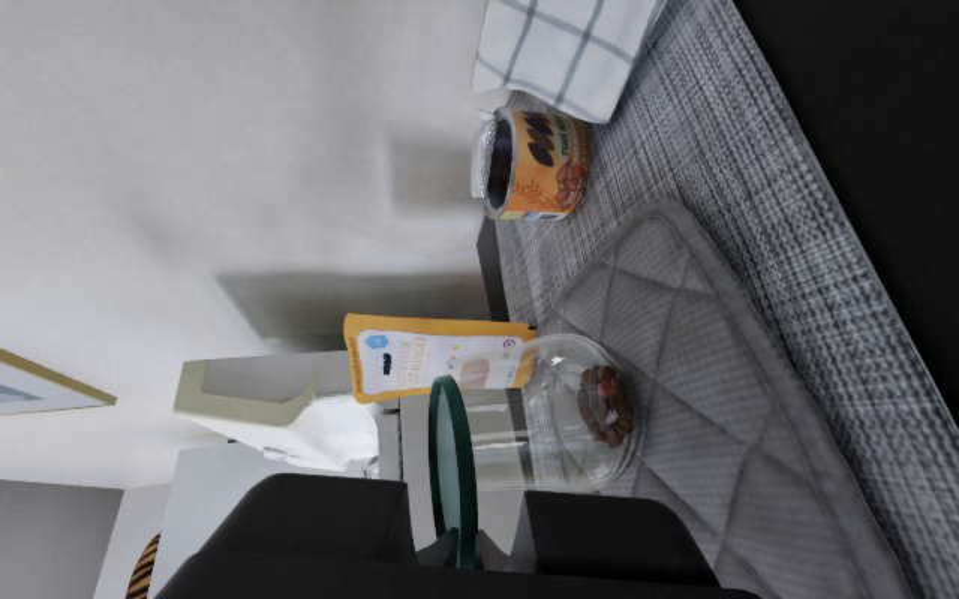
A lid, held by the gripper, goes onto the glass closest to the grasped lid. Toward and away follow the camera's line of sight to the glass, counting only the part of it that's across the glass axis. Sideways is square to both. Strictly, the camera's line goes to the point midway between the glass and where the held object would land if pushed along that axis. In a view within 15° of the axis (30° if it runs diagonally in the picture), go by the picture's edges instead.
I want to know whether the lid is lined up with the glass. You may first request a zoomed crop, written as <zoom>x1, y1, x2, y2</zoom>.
<zoom>240, 209, 630, 599</zoom>
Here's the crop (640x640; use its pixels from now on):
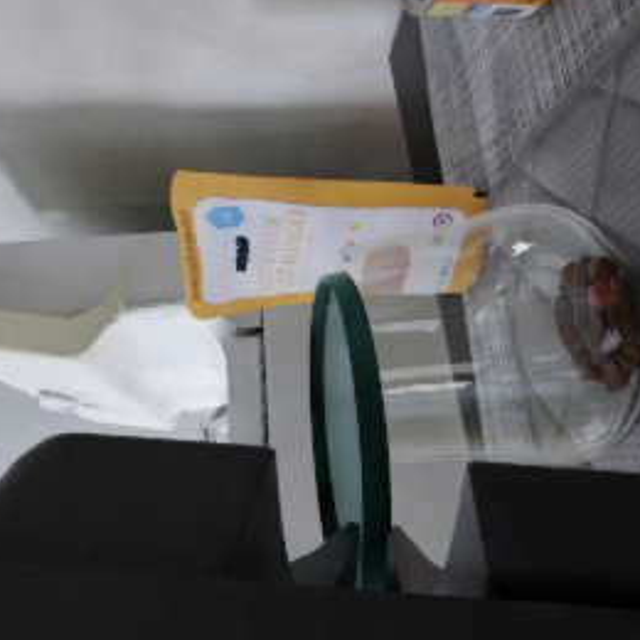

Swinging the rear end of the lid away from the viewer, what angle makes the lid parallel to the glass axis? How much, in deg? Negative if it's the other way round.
1

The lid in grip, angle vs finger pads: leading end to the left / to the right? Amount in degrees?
73 deg right

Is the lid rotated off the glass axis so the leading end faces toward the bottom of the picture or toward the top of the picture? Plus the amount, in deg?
1 deg down

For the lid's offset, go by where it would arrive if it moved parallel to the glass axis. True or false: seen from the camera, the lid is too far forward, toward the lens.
True

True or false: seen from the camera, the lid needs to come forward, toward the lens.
False

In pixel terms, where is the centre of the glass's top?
[348, 349]

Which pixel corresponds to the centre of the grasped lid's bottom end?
[350, 423]

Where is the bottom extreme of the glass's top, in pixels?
[359, 466]

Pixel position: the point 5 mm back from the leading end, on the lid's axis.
[334, 425]

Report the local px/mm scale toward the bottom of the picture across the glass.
3.1

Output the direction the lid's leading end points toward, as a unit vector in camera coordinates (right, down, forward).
[0.96, -0.01, 0.27]

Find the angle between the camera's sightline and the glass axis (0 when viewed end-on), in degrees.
80

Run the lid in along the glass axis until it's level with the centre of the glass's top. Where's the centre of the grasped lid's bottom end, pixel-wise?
[363, 421]
